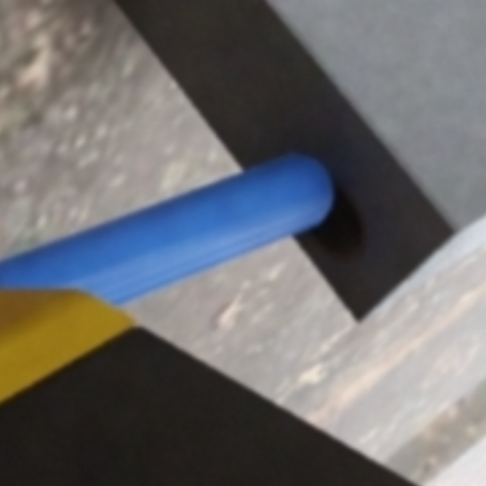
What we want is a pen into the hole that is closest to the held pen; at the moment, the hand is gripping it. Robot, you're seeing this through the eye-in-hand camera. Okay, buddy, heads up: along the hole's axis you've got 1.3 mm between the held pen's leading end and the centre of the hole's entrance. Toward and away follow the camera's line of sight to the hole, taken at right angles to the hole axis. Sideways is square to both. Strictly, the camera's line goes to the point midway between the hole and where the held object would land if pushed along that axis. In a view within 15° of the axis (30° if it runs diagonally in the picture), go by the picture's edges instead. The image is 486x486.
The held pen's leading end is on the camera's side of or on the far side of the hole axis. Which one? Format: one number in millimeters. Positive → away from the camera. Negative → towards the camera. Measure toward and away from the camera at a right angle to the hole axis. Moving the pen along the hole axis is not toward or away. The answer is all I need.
-2.1

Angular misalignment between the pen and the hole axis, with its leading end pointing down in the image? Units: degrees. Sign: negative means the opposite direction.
6

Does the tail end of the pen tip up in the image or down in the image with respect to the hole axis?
Up

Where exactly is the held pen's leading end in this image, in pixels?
(314, 184)

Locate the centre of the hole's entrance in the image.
(331, 218)

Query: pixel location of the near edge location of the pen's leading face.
(332, 173)

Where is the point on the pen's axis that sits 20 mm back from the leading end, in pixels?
(177, 237)

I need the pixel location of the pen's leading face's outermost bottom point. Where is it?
(329, 217)

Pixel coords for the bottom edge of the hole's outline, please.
(351, 254)

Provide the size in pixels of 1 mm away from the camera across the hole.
4.9

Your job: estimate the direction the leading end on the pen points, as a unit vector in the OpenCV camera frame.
[0.85, -0.28, 0.45]

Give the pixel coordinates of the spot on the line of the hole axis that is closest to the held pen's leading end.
(323, 222)

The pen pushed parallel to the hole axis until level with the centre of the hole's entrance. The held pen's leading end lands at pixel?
(321, 180)

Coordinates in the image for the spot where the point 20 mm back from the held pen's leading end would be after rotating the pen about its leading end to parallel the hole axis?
(188, 253)
